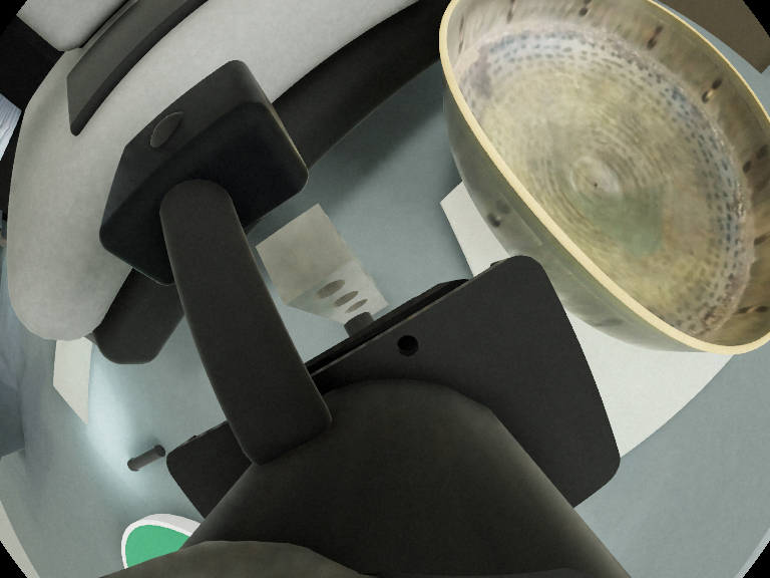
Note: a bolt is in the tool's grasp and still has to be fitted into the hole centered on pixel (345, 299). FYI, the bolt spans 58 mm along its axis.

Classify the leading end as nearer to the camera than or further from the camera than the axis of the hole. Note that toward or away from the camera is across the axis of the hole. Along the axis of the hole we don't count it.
nearer
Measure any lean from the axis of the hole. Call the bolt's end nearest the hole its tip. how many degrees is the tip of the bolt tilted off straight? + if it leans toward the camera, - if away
-4°
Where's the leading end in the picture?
x=356, y=319
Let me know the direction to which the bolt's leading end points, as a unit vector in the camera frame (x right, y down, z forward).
[-0.51, -0.82, 0.28]
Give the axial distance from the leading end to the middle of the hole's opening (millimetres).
16 mm
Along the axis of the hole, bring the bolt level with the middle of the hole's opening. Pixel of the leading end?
x=341, y=295
